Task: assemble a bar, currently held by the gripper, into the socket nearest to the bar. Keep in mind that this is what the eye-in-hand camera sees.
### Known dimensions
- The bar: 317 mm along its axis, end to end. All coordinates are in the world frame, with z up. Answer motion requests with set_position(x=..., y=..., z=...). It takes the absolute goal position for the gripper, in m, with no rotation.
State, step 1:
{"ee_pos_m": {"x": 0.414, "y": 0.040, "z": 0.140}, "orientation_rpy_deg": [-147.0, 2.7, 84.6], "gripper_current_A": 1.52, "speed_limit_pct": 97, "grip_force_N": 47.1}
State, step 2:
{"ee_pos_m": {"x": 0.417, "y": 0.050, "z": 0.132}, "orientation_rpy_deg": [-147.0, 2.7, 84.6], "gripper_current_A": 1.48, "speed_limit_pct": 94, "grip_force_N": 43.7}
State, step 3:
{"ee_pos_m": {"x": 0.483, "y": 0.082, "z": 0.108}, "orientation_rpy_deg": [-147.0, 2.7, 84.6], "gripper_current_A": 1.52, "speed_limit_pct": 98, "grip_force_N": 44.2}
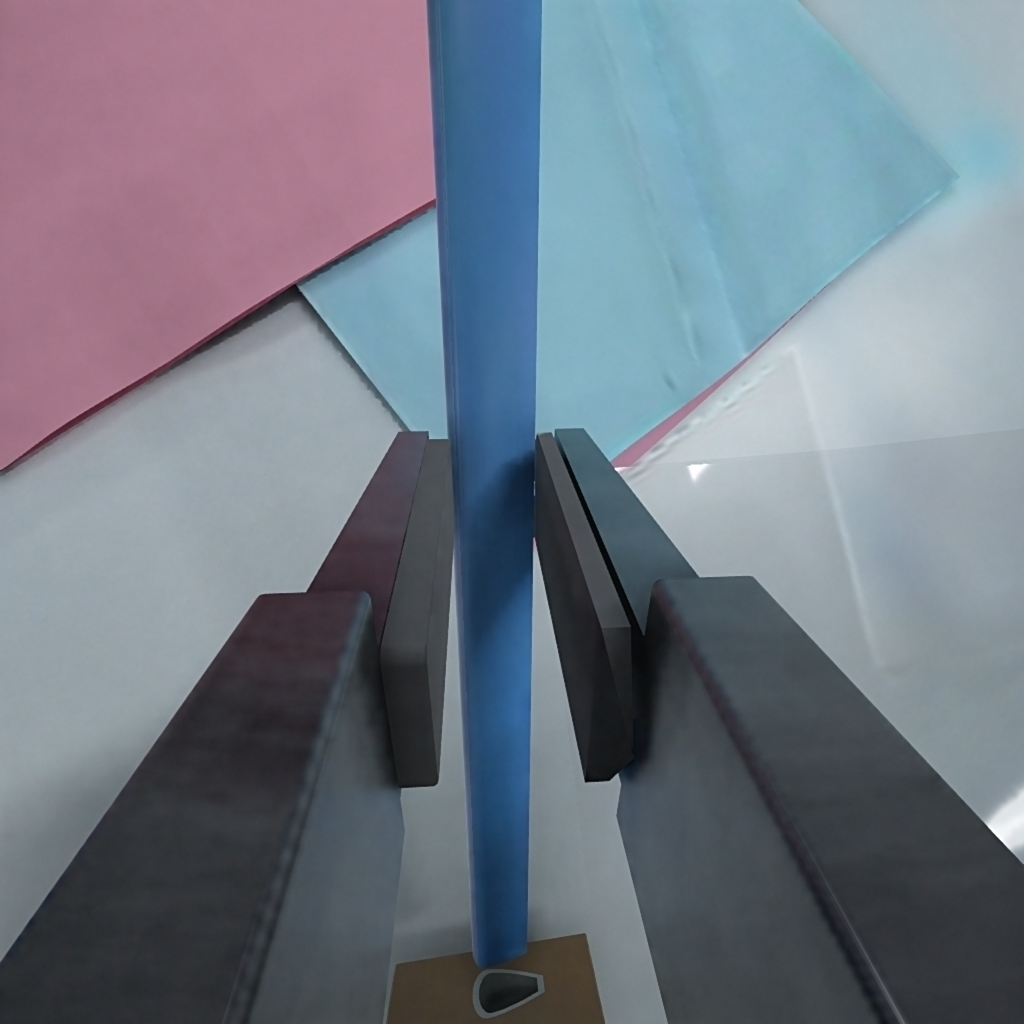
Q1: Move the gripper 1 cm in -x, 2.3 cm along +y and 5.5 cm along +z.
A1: set_position(x=0.473, y=0.105, z=0.163)
